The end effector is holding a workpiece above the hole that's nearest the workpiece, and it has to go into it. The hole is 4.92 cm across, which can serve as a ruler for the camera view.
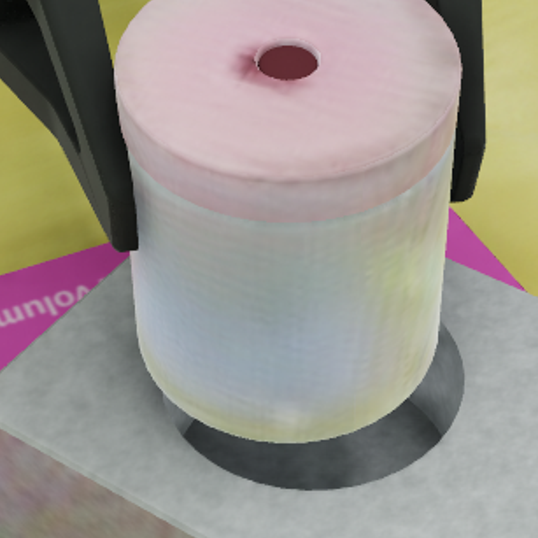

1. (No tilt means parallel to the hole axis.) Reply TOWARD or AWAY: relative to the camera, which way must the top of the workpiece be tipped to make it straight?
AWAY

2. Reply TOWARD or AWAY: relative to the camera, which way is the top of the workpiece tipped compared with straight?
TOWARD

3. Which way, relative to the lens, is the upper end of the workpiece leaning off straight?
Toward the lens

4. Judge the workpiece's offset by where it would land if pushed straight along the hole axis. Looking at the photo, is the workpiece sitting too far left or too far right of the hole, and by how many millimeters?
Too far left, 4.0 mm

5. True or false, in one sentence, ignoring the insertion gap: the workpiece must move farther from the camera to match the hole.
False, it must not move farther from the camera.

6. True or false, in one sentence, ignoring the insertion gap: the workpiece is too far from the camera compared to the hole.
True, it is too far from the camera.

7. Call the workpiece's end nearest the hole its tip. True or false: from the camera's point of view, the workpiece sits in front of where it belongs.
False
